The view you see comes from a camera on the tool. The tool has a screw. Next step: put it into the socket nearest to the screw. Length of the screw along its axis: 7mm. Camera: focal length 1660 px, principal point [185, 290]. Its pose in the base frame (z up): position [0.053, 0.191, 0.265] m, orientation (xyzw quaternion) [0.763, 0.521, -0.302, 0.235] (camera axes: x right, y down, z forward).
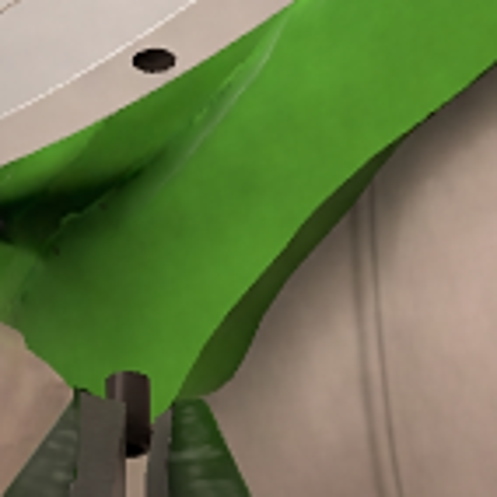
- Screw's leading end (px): [127, 380]
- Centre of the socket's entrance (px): [154, 60]
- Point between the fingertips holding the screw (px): [133, 388]
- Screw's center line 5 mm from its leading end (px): [128, 429]
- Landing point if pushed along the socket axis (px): [121, 85]
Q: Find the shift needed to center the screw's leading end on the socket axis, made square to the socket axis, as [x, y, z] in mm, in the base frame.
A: [-0.1, 5.5, 0.3]
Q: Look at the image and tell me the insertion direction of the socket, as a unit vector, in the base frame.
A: [-0.95, 0.00, -0.32]
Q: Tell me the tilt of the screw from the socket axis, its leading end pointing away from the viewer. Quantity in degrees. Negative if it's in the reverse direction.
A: 4
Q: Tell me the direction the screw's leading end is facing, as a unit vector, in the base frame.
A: [-0.93, -0.04, -0.36]
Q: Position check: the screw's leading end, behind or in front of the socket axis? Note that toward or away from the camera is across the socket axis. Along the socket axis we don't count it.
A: Behind
